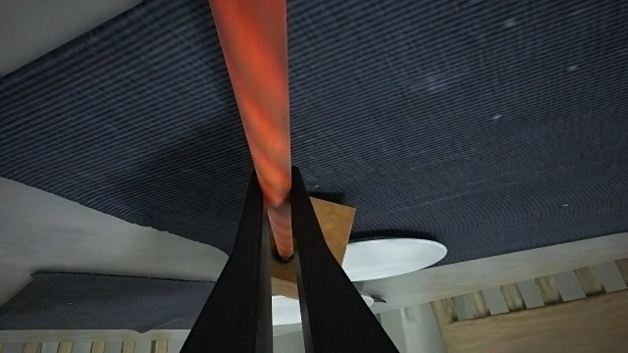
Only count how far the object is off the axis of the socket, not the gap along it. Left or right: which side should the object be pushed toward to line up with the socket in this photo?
left

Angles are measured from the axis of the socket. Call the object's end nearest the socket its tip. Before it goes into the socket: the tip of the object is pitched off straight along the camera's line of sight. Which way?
Away from the lens

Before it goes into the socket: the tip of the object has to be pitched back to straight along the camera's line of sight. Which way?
Toward the lens

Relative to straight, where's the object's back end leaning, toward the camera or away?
It's leaning toward the camera.
